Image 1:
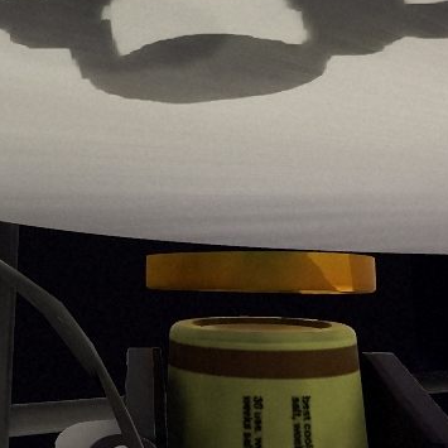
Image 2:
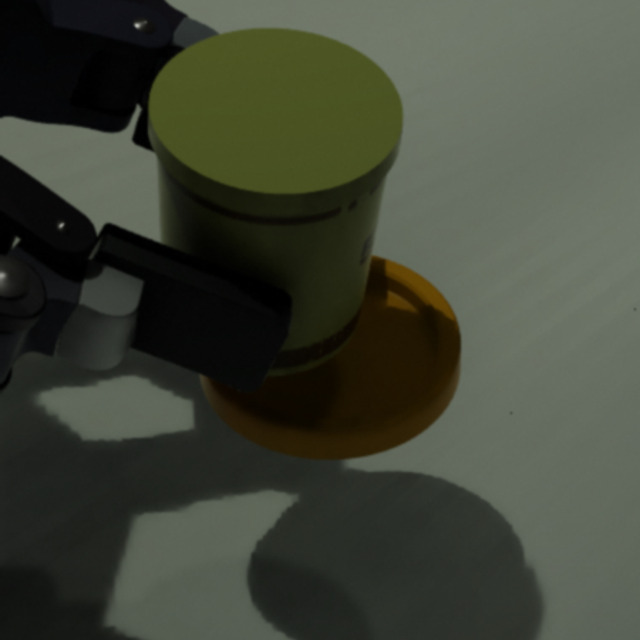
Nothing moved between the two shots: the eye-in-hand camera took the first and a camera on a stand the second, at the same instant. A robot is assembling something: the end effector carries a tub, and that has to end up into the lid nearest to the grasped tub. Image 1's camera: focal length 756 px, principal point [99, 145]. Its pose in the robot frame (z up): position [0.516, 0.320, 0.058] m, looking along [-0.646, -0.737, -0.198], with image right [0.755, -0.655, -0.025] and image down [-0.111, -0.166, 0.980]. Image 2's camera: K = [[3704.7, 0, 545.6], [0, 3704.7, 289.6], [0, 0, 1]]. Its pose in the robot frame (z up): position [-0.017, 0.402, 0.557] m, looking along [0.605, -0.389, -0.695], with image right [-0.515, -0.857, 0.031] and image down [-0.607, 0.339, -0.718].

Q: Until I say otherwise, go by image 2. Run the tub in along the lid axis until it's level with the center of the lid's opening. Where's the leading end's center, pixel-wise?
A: [262, 336]

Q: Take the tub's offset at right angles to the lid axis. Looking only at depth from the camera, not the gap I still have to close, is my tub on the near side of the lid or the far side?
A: It's on the far side.

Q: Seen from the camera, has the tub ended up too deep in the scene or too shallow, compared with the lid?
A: Too deep

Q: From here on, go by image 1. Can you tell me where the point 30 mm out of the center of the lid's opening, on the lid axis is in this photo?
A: [259, 430]

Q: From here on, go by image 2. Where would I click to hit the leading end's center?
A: [261, 311]

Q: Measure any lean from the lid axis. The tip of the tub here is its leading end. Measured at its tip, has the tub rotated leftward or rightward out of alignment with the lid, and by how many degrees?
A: Leftward, 3.9°

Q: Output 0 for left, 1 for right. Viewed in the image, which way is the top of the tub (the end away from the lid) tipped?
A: 1

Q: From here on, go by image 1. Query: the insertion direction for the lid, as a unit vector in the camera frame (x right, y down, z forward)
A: [0.03, -0.98, 0.20]

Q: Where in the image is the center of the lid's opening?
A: [257, 290]

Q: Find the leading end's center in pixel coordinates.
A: [260, 323]

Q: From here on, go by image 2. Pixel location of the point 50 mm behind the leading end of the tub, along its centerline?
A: [274, 111]

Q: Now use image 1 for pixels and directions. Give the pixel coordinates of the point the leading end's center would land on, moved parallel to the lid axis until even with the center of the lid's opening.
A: [259, 289]

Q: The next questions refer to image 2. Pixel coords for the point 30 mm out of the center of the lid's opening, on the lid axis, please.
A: [328, 224]

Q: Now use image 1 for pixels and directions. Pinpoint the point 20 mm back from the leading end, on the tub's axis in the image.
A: [263, 423]

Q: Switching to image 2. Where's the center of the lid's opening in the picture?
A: [329, 338]
